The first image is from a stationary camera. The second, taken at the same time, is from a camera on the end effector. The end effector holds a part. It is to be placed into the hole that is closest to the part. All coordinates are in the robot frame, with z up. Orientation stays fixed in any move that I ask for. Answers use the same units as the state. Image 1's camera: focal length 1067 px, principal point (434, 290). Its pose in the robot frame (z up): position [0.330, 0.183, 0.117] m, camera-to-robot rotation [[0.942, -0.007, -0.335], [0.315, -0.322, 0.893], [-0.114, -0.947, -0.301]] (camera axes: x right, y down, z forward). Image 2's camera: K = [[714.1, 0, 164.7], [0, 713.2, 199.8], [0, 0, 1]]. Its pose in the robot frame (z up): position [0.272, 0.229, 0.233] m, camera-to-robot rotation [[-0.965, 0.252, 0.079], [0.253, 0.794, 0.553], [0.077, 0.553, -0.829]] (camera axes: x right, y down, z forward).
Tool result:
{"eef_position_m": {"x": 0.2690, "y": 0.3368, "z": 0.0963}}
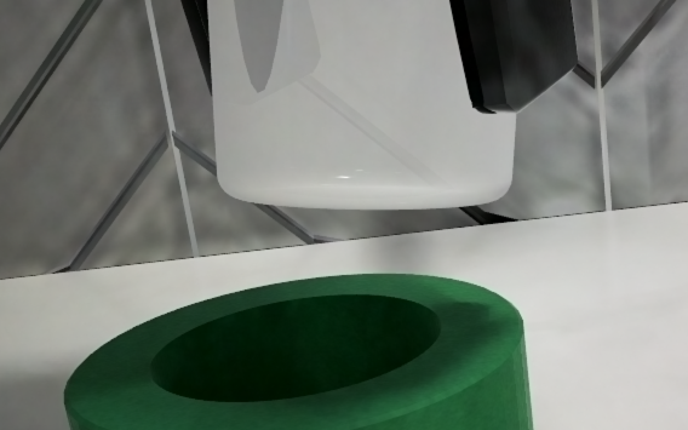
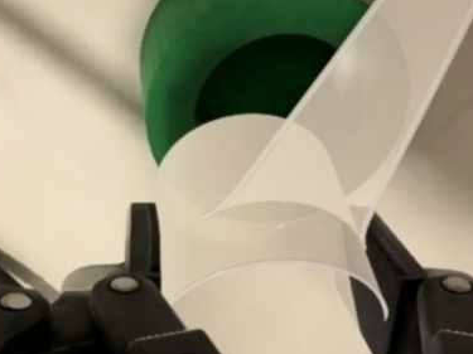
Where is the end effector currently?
{"x": 0.2690, "y": 0.3368, "z": 0.0963}
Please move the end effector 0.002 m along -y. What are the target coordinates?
{"x": 0.2690, "y": 0.3348, "z": 0.0963}
